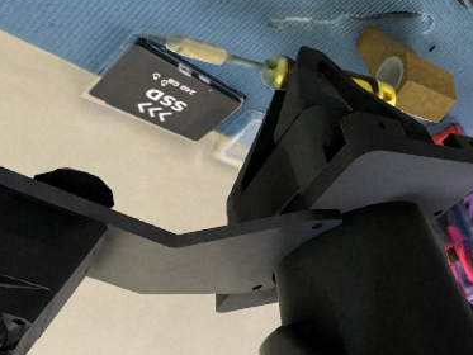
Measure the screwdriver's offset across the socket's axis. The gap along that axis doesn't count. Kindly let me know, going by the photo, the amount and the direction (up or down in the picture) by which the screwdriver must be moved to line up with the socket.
Up, 15.1 mm

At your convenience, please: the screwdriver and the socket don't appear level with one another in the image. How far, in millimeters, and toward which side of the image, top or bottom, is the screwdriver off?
Toward the bottom, 15.1 mm

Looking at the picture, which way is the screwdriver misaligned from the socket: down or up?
Down

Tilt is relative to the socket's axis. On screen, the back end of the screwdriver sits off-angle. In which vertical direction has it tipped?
Down

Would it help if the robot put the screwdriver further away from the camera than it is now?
Yes

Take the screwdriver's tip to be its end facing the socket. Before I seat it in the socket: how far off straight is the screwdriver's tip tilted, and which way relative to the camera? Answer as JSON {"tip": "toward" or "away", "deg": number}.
{"tip": "away", "deg": 6}

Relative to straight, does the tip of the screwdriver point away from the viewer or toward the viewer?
away
